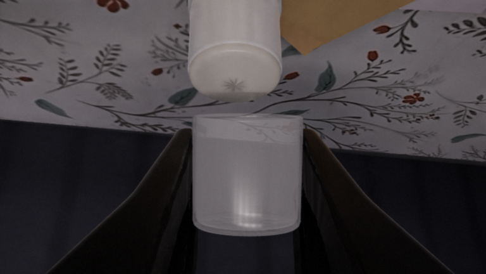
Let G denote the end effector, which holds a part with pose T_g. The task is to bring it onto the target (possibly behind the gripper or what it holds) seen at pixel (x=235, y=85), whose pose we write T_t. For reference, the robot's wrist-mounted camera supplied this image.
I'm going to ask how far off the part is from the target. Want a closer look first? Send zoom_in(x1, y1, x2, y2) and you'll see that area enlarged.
zoom_in(140, 0, 390, 250)
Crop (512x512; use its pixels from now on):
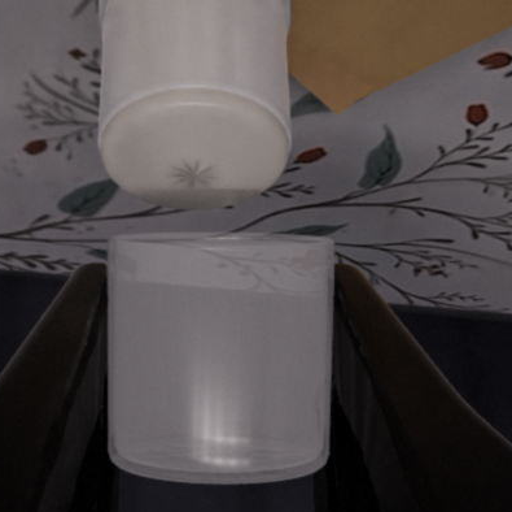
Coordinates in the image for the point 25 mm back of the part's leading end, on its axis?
(218, 457)
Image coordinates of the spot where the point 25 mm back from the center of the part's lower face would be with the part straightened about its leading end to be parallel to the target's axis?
(224, 453)
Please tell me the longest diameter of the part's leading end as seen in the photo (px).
227 px
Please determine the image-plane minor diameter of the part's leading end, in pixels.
13 px
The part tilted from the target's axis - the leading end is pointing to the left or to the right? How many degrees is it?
right, 1°
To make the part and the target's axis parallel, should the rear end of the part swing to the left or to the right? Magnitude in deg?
right, 1°
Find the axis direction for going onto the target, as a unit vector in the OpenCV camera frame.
[-0.01, -0.89, 0.45]
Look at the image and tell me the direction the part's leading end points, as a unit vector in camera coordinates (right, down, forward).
[0.01, -1.00, 0.01]
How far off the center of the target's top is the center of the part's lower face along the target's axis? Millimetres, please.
8.6 mm
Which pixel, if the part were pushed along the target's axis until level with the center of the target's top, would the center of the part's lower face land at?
(219, 176)
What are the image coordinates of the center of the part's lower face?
(221, 239)
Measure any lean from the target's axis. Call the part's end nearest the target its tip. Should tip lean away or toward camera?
away
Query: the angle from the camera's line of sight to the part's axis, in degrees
87°
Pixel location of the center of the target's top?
(195, 175)
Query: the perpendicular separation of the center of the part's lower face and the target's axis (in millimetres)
3.0 mm
